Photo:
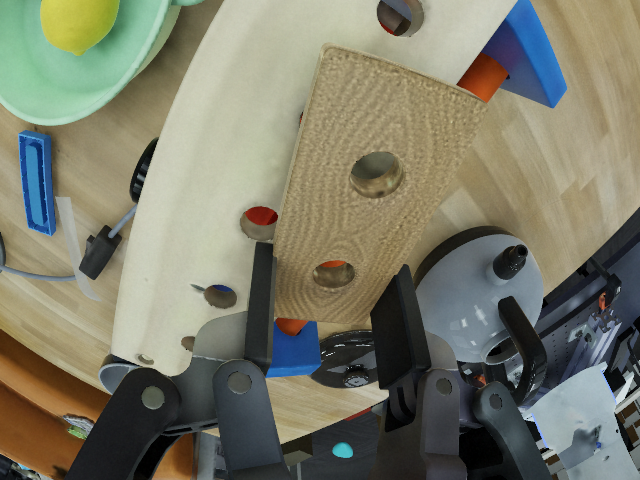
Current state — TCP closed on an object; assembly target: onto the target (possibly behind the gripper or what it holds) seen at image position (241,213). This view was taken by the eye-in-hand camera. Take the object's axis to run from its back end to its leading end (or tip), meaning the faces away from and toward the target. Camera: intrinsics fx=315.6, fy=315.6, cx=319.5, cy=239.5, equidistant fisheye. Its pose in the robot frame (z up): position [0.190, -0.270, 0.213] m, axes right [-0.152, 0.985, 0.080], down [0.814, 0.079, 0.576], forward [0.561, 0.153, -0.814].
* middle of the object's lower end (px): (349, 210)
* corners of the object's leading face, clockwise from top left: (322, 39), (472, 92), (360, 305), (261, 293)
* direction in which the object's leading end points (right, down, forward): [-0.06, -0.67, 0.74]
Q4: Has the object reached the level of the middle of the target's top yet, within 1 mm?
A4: no
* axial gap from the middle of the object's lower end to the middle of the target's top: 11.0 mm
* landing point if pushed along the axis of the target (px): (343, 193)
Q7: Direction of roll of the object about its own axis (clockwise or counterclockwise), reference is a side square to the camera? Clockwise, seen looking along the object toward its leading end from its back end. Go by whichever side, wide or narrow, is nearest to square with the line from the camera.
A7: clockwise
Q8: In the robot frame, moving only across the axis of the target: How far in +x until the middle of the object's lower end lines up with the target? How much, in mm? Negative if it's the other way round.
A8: 10.8
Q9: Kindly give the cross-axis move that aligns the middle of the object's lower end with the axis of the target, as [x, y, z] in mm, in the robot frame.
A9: [10.8, -33.0, 0.0]
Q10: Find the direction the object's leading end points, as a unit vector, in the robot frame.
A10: [-0.12, 0.00, -0.99]
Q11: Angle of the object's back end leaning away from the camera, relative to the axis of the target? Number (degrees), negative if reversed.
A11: 7
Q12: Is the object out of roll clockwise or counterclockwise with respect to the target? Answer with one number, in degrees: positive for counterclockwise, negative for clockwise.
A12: 18
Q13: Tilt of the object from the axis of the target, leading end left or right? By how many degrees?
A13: 1 deg right
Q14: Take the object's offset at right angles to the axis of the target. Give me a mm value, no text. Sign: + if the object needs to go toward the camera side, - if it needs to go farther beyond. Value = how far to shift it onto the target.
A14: -7.0
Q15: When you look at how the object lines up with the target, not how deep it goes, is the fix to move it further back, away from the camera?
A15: Yes
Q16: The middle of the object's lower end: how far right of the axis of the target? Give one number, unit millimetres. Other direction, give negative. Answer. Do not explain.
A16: 34.0
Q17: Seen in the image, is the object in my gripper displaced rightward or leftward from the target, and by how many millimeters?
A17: Rightward, 34.0 mm
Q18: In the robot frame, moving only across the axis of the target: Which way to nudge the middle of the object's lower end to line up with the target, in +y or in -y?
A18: -y
